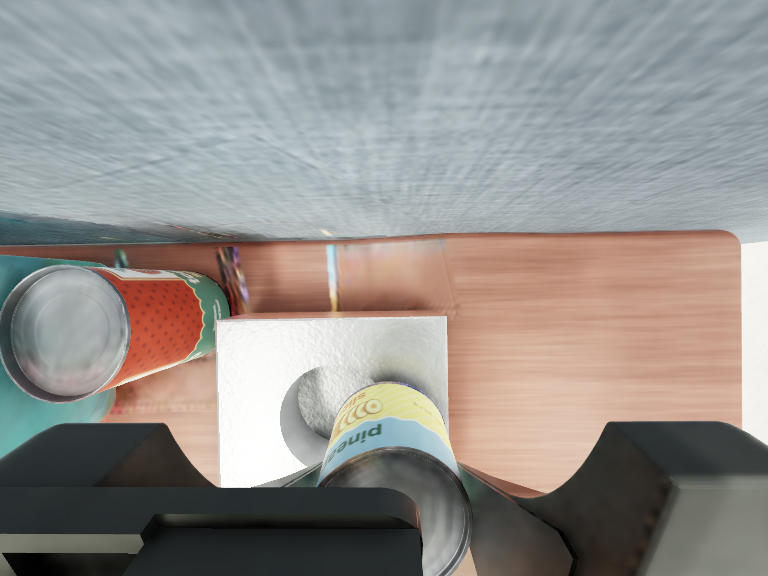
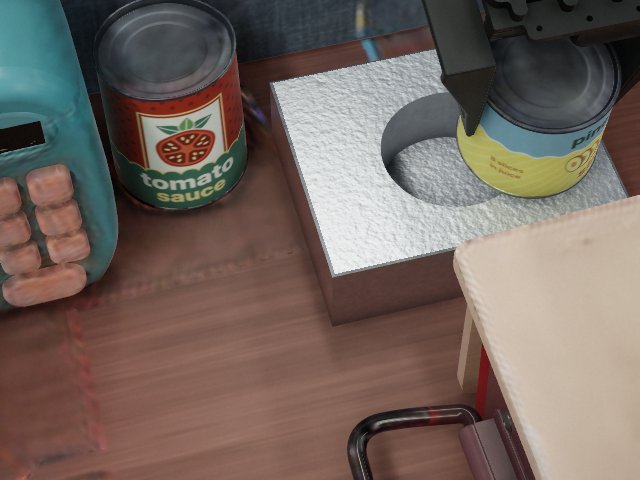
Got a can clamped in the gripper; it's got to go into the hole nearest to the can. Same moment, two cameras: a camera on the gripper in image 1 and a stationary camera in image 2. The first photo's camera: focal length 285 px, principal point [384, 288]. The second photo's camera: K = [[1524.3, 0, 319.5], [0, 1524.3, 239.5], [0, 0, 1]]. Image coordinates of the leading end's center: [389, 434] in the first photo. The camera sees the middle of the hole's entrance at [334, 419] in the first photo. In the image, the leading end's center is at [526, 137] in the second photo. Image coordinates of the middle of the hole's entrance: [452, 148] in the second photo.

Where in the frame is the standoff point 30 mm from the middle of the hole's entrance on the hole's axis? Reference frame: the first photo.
[321, 448]
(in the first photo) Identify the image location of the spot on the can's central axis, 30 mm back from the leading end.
[389, 475]
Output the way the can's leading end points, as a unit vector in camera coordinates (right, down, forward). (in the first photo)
[0.02, -0.14, 0.99]
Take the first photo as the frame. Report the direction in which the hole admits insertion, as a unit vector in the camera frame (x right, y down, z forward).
[0.03, -0.01, 1.00]
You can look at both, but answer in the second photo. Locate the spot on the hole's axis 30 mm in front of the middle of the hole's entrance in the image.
[456, 106]
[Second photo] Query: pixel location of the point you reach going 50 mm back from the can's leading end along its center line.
[544, 75]
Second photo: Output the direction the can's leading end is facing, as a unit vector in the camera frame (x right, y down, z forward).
[-0.03, 0.46, 0.89]
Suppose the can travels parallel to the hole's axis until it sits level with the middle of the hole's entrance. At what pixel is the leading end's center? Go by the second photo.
[525, 144]
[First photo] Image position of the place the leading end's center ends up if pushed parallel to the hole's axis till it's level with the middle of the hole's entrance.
[389, 429]
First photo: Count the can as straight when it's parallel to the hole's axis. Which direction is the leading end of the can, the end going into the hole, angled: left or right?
left
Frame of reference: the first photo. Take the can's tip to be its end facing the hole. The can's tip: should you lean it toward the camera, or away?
away
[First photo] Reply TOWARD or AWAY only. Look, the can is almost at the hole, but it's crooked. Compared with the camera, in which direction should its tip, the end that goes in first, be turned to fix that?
AWAY
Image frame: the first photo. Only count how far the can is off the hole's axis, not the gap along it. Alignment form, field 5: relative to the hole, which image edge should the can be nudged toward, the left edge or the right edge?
Left edge
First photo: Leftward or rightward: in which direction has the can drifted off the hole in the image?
Rightward
